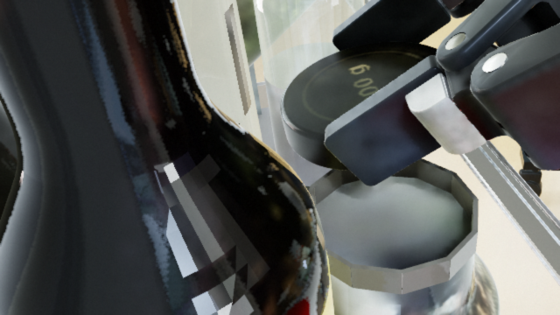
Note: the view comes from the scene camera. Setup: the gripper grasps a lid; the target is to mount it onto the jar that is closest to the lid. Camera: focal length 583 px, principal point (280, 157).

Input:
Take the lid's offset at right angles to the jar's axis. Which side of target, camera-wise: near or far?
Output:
Far.

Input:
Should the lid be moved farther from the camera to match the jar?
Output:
No

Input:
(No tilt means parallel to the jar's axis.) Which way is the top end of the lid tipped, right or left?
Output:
It's tipped left.

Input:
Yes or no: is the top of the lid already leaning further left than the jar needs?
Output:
yes

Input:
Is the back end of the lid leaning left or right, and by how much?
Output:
Left, 7°

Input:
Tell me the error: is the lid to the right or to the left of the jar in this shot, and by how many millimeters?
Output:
To the left, 4 millimeters

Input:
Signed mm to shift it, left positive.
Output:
-4 mm
